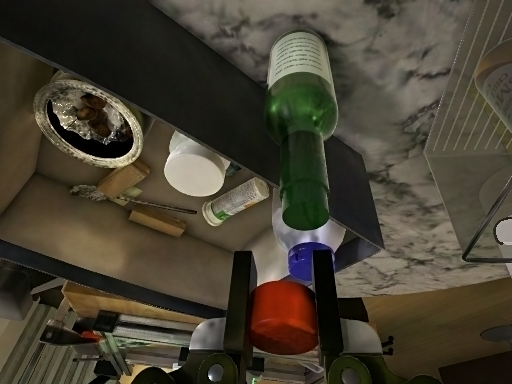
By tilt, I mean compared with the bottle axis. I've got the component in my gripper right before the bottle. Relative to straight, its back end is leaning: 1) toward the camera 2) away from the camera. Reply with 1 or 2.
1
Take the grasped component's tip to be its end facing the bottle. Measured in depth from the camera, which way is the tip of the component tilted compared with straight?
Away from the camera
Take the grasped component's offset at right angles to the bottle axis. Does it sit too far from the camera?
No.
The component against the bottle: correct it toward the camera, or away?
away
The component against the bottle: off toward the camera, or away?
toward the camera
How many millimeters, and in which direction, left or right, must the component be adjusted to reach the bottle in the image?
10 mm, right
